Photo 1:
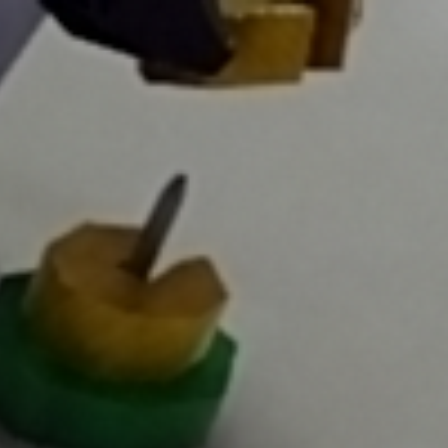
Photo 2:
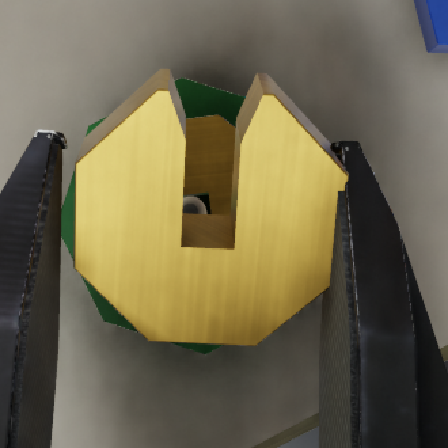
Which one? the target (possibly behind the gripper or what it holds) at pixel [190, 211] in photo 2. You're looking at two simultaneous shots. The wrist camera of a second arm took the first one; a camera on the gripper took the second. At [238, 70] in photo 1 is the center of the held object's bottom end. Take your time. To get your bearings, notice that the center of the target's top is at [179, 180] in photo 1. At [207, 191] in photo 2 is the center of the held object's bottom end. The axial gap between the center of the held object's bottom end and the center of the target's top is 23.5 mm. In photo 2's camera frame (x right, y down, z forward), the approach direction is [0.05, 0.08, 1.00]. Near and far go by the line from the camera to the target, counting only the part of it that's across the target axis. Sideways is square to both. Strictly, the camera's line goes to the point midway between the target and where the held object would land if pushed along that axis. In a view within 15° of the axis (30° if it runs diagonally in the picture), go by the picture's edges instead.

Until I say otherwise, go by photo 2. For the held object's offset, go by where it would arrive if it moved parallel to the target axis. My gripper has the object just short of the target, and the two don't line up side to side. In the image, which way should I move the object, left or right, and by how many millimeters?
Left, 3 mm
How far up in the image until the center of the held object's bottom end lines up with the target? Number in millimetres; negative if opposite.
-3
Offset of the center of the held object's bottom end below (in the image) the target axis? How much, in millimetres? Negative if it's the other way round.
-3
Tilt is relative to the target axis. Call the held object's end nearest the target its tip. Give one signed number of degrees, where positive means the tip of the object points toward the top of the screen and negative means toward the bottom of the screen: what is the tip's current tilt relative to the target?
21
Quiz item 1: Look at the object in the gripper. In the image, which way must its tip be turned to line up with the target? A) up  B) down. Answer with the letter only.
B
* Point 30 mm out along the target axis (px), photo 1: [254, 28]
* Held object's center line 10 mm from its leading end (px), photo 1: [248, 14]
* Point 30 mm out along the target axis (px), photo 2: [185, 208]
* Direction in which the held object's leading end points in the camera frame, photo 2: [0.03, -0.28, 0.96]
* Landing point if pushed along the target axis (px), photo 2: [207, 196]
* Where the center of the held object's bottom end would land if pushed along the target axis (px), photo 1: [180, 189]
